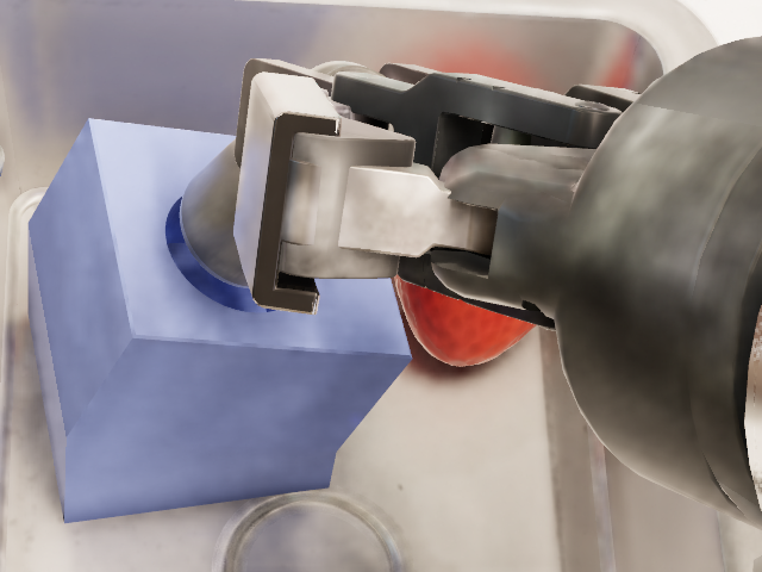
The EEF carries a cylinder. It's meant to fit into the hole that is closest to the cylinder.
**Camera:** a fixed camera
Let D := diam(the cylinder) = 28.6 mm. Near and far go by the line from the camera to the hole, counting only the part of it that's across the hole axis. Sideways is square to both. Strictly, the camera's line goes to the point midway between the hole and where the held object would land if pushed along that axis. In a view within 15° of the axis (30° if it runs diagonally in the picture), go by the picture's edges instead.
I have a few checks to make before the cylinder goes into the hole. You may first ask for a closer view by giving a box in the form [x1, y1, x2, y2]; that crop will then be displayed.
[120, 90, 410, 380]
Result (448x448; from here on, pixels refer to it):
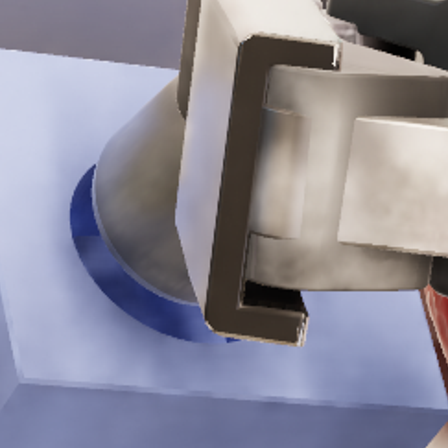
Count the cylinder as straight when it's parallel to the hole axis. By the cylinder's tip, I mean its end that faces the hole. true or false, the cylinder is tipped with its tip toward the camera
false
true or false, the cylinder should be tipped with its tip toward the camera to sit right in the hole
true
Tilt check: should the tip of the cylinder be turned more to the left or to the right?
right
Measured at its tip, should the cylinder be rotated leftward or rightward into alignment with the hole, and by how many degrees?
Rightward, 9°
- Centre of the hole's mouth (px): (180, 244)
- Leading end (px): (179, 215)
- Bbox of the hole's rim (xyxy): [69, 149, 289, 343]
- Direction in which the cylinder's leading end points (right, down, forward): [-0.52, 0.39, 0.77]
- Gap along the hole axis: 5.2 mm
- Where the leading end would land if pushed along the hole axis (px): (164, 237)
